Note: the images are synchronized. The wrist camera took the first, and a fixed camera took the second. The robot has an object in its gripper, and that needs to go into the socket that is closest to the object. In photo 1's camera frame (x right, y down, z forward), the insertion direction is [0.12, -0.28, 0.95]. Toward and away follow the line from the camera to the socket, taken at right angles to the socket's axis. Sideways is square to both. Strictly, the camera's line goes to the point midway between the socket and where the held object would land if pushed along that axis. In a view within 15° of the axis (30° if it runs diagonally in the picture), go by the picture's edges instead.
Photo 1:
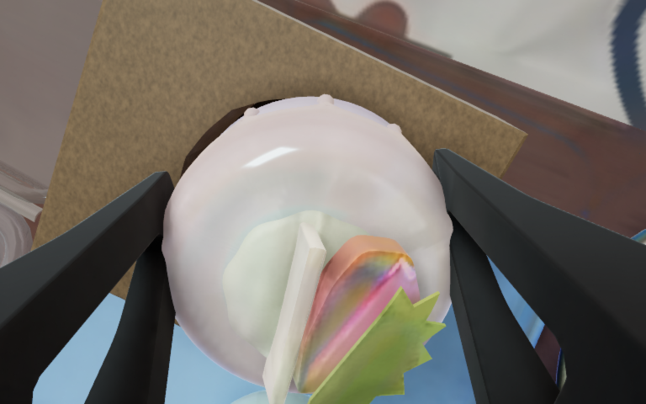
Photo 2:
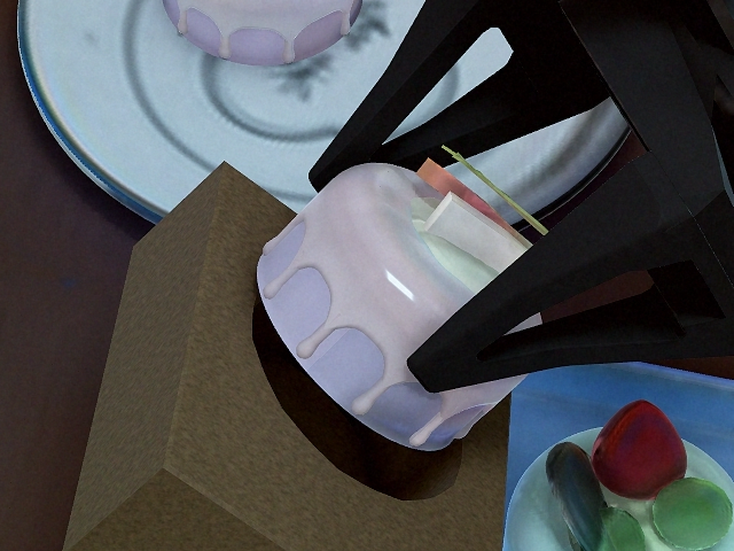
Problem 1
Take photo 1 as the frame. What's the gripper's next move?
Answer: Tilt the object's back end 8 degrees left, pivoting on its leading end. Shift the object 0.5 cm left and 0.5 cm to the far side. Then push it straight in.
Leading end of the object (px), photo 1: (311, 217)
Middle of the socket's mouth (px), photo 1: (289, 219)
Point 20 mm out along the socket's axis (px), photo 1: (275, 243)
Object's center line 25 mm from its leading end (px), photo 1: (310, 258)
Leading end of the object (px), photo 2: (358, 346)
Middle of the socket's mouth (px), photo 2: (359, 382)
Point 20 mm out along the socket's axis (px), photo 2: (412, 338)
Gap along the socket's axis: 0.5 cm
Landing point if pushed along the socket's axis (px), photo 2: (345, 357)
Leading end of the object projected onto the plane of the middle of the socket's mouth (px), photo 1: (314, 212)
